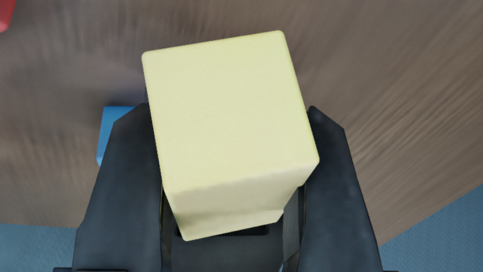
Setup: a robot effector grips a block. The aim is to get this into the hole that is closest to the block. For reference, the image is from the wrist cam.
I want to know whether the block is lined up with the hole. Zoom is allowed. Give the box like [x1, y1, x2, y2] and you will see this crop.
[100, 52, 320, 272]
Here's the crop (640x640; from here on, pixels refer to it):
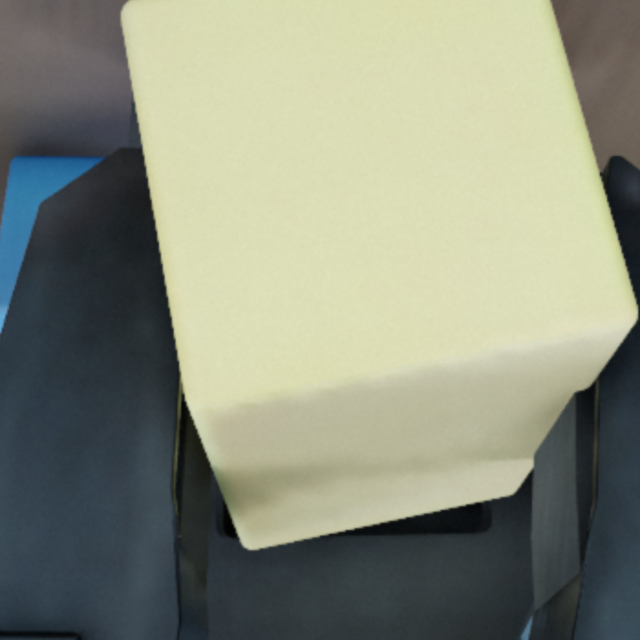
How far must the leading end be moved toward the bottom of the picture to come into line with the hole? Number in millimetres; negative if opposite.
0.4
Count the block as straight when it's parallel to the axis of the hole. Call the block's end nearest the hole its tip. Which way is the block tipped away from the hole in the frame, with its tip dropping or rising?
dropping
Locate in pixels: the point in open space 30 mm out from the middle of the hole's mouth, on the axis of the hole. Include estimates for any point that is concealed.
[356, 362]
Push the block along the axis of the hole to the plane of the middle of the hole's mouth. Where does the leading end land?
[353, 393]
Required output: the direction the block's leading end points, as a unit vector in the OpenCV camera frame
[-0.06, 0.34, 0.94]
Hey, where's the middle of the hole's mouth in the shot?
[353, 396]
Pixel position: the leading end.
[354, 387]
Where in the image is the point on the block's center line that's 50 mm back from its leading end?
[367, 217]
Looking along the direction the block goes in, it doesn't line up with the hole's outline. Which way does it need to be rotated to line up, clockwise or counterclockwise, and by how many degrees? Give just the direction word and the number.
clockwise 11
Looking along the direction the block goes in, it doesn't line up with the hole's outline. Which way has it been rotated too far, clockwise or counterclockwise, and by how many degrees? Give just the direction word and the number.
counterclockwise 11
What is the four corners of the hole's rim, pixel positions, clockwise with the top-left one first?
[217, 263], [483, 260], [492, 532], [215, 538]
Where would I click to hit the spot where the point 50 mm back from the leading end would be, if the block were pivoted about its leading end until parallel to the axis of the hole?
[363, 314]
